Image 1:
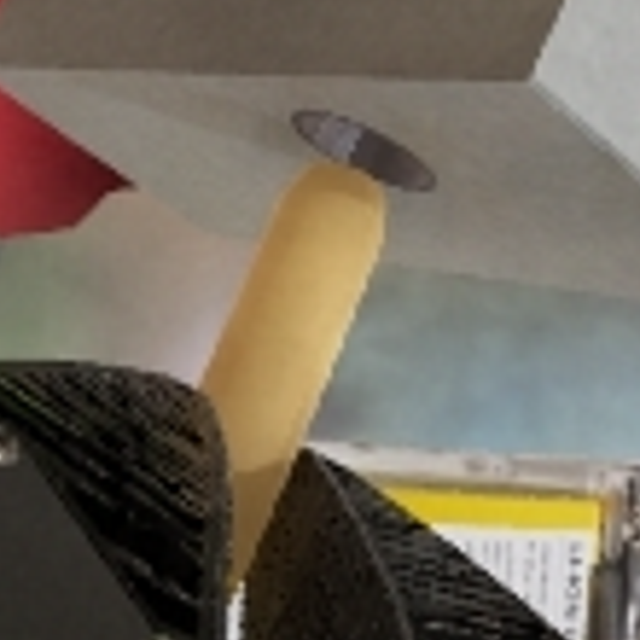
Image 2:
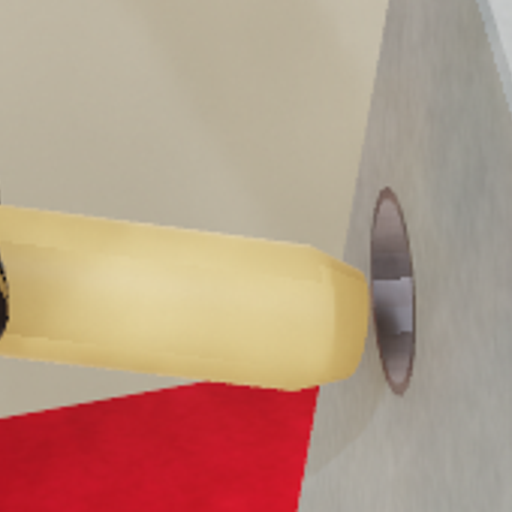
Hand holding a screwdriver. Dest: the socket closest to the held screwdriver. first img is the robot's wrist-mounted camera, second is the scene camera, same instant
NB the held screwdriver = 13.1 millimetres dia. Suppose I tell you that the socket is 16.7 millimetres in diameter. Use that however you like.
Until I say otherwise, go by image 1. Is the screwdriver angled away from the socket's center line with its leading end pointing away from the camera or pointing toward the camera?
Away
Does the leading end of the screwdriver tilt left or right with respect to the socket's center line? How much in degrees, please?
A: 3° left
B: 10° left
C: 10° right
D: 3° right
A
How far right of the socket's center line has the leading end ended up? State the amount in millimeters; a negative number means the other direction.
-0.3
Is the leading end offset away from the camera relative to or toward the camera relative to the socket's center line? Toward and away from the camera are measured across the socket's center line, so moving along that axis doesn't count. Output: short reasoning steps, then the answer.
Image 1: leading end at (345, 184), socket at (363, 151)
Image 2: leading end at (351, 324), socket at (391, 290)
Let g be the gap along the axis, d the offset away from image 1's camera, and s the offset to the right in image 1
s ≈ -0.3 mm
In image 1 it looks 4.4 mm out along the axis: 0.96 g + 0.28 d = 4.4
In image 2 it looks 2.8 mm across the axis (down is positive): 0.96 d + 0.28 s = 2.8
Solving: g = 3.7 mm, d = 3.0 mm
Final answer: Away
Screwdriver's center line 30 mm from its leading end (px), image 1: (253, 406)
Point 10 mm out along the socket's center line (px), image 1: (327, 225)
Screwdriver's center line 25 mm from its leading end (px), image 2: (81, 290)
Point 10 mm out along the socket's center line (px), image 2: (284, 297)
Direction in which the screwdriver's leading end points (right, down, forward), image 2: [0.94, 0.17, 0.29]
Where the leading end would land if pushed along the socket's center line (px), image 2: (391, 321)
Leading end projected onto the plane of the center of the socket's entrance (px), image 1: (358, 157)
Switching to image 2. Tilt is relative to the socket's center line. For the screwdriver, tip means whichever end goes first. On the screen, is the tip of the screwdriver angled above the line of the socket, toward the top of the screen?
No
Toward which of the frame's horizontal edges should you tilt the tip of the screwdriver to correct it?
Toward the top edge
